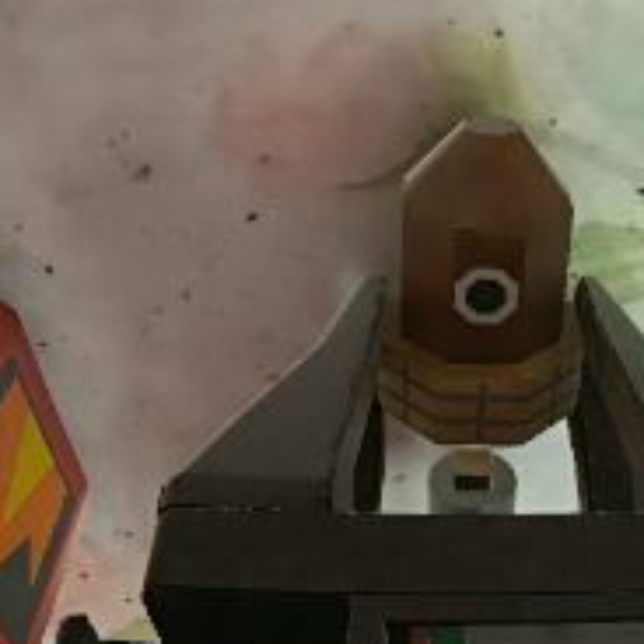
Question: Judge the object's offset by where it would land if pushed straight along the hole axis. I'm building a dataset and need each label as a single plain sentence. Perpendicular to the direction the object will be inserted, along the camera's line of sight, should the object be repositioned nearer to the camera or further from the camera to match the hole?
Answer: It should be repositioned further from the camera.
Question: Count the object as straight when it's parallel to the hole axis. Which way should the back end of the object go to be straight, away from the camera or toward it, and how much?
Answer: Toward the camera, 2.0 degrees.
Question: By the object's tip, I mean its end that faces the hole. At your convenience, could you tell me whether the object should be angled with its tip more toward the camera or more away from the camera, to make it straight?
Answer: Away
